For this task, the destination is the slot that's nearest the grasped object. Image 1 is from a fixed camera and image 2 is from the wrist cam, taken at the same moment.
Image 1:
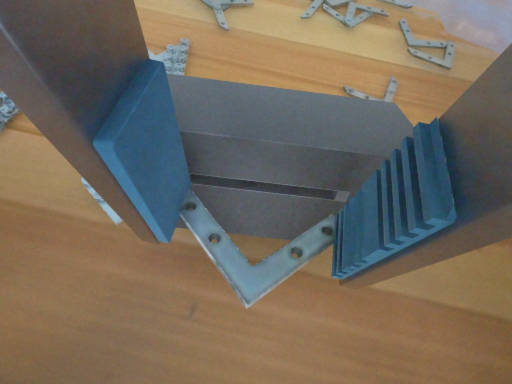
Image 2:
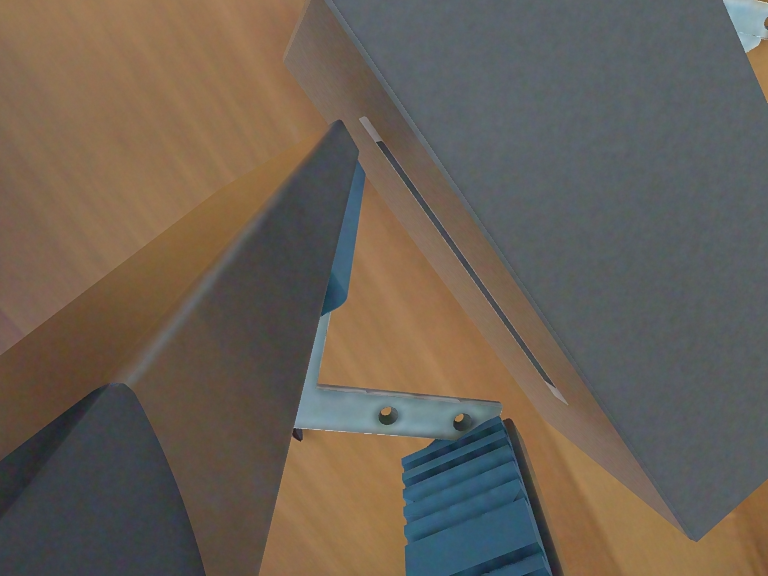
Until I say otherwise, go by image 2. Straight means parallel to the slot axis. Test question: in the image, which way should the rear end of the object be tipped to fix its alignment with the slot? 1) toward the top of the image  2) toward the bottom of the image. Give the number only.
2
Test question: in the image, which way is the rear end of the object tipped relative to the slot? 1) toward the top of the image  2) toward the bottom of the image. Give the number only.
1
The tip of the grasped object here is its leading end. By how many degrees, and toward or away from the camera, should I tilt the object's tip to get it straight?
2 degrees, away from the camera.
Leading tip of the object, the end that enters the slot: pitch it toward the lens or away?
Away
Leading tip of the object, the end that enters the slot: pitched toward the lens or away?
Toward the lens
